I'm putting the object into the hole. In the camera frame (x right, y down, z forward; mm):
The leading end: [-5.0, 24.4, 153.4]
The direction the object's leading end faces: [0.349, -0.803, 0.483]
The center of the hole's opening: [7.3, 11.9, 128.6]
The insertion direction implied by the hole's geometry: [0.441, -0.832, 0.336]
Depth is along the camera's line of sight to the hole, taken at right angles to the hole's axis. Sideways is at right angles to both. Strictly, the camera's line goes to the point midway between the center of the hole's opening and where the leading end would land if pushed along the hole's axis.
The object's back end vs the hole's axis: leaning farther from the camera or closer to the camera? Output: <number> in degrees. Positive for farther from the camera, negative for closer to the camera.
-9

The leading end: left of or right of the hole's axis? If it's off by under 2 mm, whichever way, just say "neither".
Left

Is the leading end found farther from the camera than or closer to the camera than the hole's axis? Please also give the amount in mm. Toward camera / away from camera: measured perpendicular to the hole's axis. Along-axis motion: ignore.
Farther, 28.6 mm

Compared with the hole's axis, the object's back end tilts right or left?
Right
